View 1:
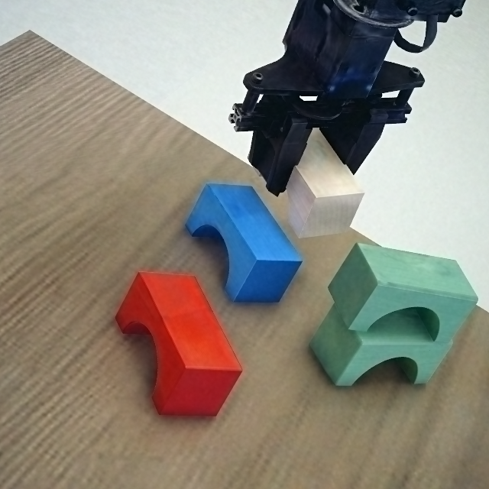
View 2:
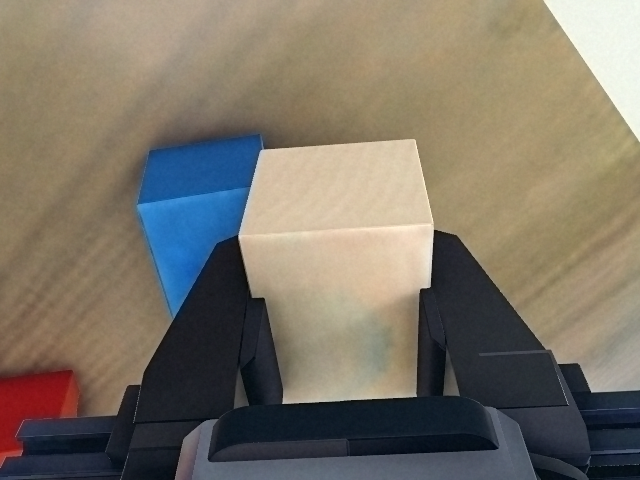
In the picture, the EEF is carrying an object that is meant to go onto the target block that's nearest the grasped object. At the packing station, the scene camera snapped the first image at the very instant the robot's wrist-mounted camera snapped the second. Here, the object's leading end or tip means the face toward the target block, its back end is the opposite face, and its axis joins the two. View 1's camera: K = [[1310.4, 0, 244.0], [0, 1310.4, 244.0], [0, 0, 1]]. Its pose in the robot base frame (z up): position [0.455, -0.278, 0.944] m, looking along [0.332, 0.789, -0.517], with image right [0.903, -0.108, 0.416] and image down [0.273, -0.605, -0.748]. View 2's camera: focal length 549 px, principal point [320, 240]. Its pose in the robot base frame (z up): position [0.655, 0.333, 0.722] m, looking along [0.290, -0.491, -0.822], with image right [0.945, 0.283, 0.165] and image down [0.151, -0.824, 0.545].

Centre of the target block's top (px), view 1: [254, 220]
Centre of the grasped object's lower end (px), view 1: [296, 194]
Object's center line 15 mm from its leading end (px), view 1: [305, 173]
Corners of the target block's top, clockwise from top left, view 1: [205, 181], [252, 184], [304, 261], [256, 259]
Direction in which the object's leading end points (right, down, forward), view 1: [-0.28, 0.71, 0.65]
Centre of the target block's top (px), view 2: [227, 297]
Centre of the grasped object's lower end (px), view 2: [346, 264]
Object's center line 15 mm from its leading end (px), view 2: [347, 311]
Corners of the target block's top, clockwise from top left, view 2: [133, 204], [271, 182], [299, 369], [193, 389]
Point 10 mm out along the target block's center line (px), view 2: [228, 324]
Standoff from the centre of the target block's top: 9.6 mm
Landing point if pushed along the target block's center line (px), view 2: [338, 241]
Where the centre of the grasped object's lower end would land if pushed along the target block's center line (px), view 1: [288, 209]
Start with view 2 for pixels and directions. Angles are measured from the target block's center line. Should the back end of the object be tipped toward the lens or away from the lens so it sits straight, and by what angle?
Toward the lens, 3°
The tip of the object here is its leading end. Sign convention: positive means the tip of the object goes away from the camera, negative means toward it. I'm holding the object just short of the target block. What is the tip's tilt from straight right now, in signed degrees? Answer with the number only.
-3
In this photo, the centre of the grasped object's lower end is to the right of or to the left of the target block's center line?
Right
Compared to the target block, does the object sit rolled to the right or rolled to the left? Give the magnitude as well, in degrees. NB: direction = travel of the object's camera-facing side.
0°
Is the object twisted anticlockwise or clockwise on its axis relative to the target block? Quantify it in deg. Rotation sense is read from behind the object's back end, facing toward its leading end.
0°
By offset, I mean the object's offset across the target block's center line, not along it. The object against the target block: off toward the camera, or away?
toward the camera
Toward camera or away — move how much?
10.7 mm away from the camera.
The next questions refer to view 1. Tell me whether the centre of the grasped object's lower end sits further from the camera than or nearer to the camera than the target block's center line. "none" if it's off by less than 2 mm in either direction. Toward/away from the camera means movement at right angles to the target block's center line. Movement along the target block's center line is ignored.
Further
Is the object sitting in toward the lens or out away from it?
out
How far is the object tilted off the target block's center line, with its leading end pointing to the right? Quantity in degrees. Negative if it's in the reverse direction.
6
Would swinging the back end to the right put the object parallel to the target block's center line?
Yes
